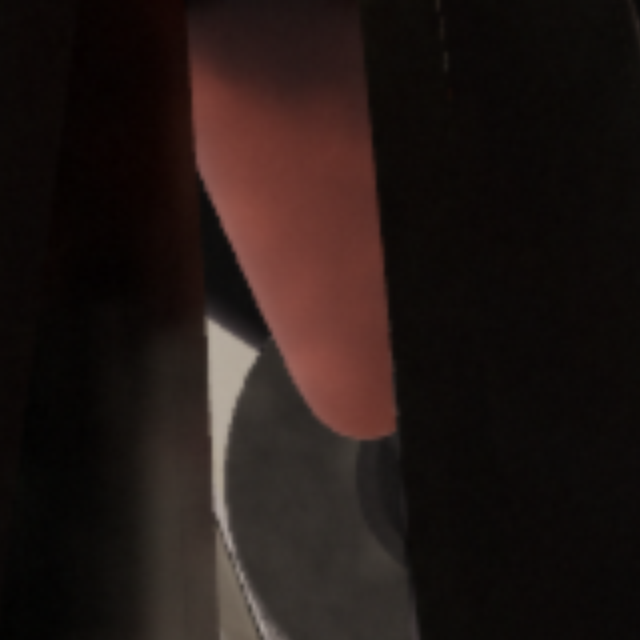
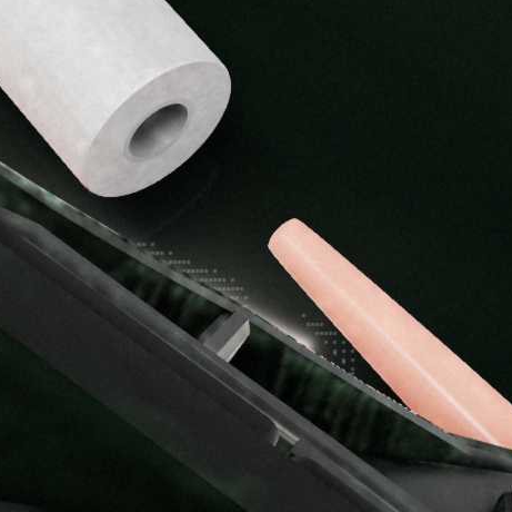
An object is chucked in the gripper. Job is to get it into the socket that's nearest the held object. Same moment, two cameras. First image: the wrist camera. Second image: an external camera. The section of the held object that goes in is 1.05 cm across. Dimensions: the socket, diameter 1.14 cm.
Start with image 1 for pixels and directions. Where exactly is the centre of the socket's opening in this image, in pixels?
(473, 472)
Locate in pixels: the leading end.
(367, 386)
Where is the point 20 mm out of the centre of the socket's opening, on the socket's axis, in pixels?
(469, 393)
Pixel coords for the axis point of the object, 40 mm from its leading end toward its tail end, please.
(307, 63)
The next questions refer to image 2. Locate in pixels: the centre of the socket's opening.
(158, 130)
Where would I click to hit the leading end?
(278, 229)
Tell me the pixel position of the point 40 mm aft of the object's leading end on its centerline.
(464, 414)
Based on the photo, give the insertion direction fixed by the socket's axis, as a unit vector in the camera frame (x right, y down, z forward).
[-0.62, -0.70, 0.35]
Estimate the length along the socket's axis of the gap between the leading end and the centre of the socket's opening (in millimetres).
28 mm
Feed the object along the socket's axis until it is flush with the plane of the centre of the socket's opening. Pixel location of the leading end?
(170, 106)
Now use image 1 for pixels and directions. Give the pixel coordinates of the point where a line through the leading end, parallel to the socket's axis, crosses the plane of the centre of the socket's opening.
(386, 496)
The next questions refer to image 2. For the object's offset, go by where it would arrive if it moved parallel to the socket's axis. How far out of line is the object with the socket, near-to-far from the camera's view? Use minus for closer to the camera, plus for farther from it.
-4 mm
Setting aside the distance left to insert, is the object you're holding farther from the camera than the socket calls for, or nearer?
Nearer
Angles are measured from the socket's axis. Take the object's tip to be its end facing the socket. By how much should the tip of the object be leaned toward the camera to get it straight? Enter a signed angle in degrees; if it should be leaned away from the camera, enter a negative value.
-4.1°
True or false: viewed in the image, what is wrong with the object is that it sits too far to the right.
True
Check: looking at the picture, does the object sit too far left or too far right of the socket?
Too far right
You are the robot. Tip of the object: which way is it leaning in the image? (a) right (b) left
b
